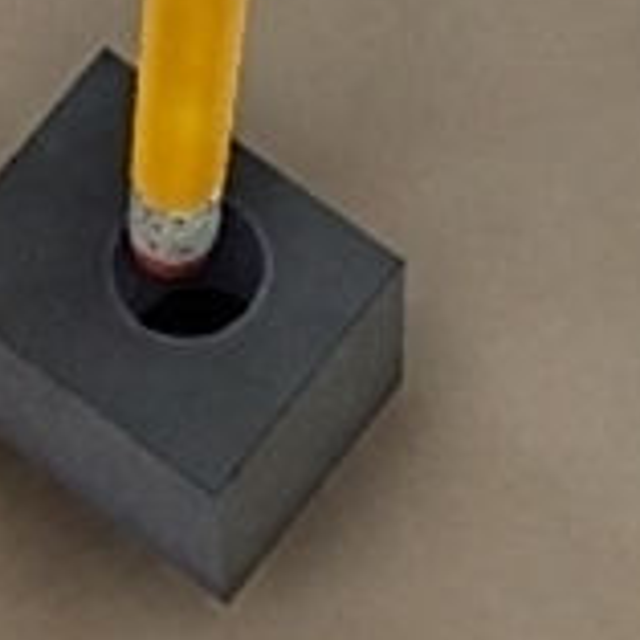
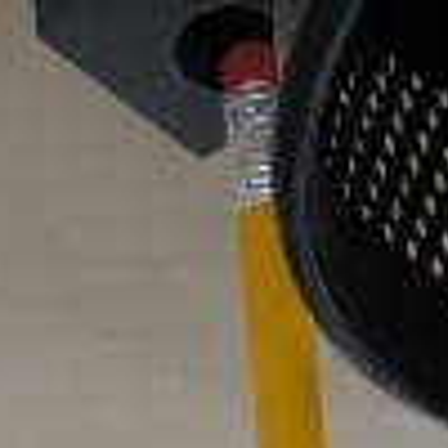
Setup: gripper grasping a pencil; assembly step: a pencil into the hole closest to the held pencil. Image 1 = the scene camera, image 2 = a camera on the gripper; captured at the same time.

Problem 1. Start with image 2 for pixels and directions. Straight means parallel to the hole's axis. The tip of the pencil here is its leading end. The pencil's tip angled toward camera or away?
toward
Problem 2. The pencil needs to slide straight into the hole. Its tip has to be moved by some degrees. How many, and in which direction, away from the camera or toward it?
4 degrees, away from the camera.
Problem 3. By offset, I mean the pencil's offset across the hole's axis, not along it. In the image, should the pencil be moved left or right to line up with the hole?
Left
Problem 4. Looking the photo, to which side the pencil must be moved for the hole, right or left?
Left
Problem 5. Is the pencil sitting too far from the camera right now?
No
